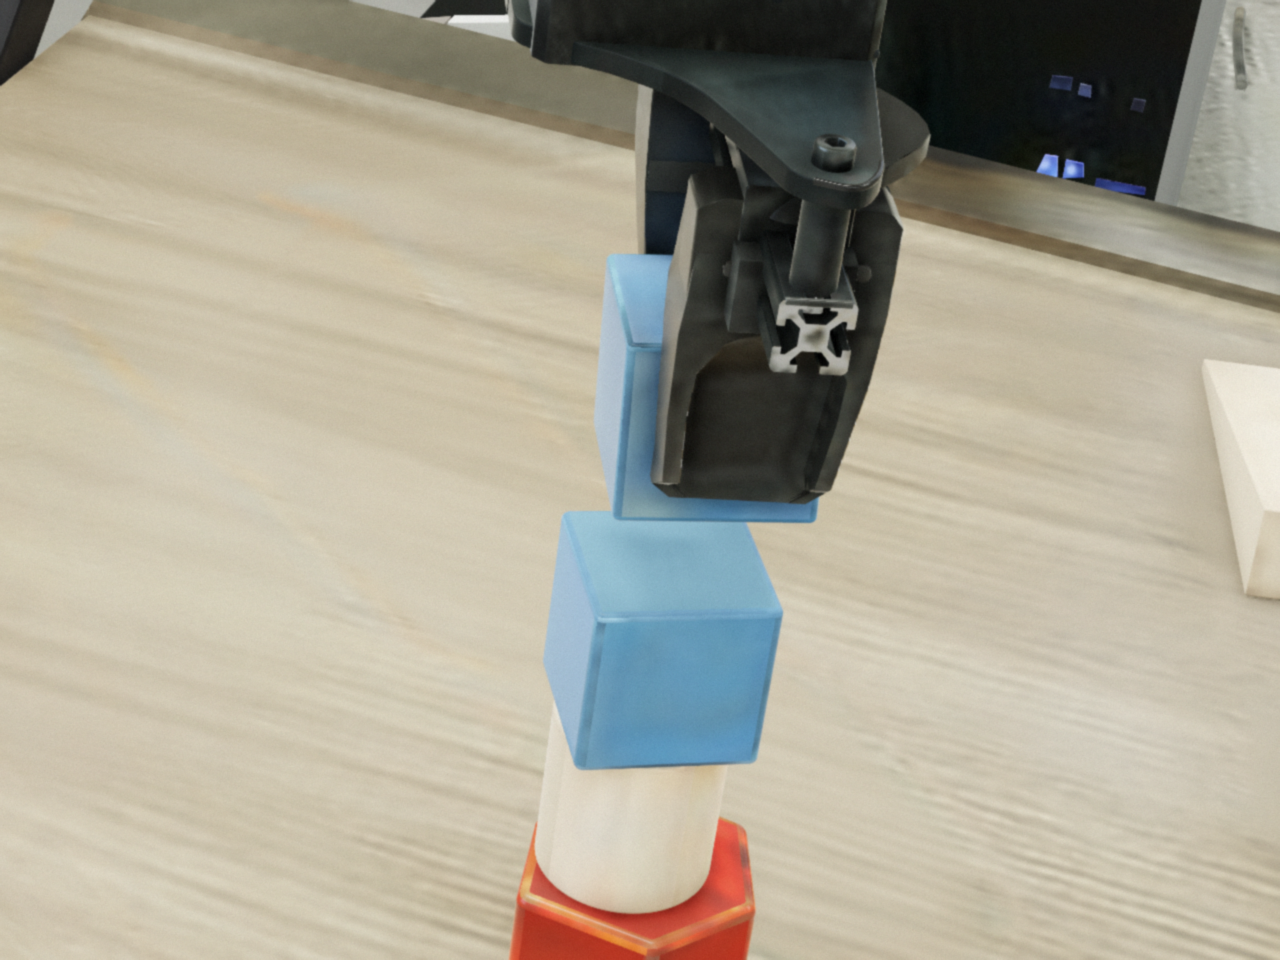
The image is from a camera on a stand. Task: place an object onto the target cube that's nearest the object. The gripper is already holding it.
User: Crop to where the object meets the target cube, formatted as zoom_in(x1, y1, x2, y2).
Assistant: zoom_in(570, 330, 990, 750)
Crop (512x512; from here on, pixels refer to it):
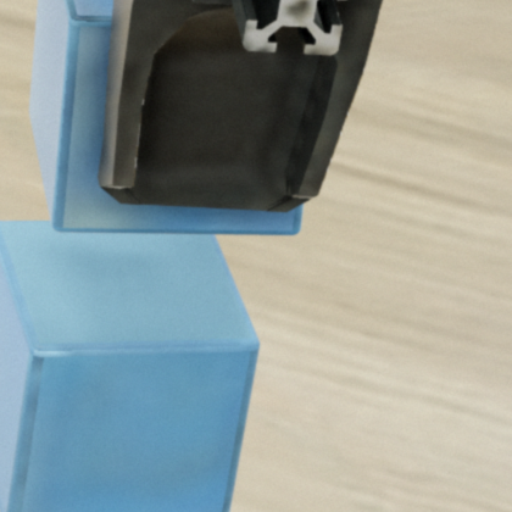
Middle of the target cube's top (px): (123, 279)
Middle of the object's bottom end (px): (161, 173)
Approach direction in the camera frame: [-0.12, 0.83, 0.54]
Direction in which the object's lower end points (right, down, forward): [-0.08, 0.86, 0.50]
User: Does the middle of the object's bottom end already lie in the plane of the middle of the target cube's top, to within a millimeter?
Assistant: No
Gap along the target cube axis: 18.5 mm
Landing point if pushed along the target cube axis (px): (142, 296)
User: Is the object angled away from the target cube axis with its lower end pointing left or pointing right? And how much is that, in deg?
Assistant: 3 degrees right
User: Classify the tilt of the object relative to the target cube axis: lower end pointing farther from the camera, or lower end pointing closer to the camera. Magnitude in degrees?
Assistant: 3 degrees closer
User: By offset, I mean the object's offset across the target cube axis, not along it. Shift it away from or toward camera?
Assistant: Away
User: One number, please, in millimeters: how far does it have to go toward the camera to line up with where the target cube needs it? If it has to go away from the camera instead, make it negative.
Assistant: -3.2 mm
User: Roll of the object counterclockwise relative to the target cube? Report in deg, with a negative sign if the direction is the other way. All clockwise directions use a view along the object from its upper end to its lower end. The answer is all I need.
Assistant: -7
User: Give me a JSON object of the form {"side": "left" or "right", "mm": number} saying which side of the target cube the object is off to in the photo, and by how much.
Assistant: {"side": "right", "mm": 2.6}
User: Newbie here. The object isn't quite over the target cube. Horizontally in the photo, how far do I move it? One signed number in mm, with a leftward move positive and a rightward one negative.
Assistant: +2.6 mm
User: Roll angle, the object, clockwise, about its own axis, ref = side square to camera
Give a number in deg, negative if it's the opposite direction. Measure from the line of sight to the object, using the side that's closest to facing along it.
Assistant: -10
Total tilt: 4 degrees
